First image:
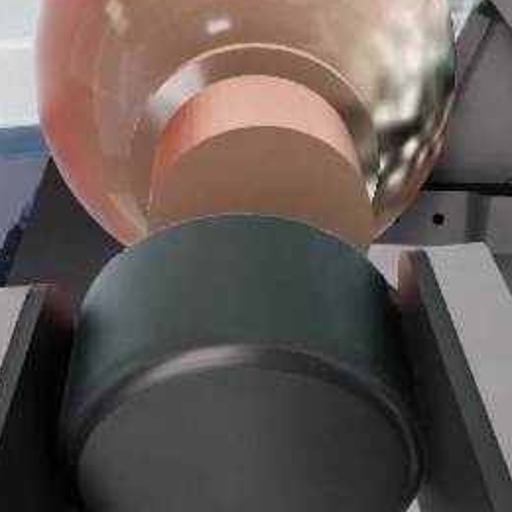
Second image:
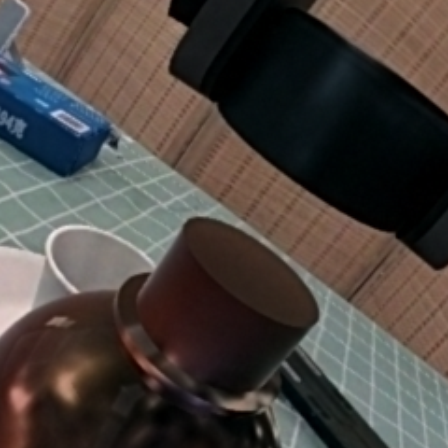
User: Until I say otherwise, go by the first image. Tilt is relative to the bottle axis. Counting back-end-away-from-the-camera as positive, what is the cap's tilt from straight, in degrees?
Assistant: 3 degrees
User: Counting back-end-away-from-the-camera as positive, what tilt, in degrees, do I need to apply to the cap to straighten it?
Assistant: -3 degrees
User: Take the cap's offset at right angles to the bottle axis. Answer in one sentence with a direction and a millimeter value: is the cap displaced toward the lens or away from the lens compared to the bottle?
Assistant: It is displaced 1.7 mm away from the lens.
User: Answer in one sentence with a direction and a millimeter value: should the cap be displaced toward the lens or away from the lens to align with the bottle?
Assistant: It should be displaced 1.7 mm toward the lens.
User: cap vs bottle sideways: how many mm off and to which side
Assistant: 2.9 mm, left
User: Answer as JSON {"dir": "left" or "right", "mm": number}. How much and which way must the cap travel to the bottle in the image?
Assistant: {"dir": "right", "mm": 2.9}
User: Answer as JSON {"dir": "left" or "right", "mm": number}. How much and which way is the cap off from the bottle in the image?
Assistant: {"dir": "left", "mm": 2.9}
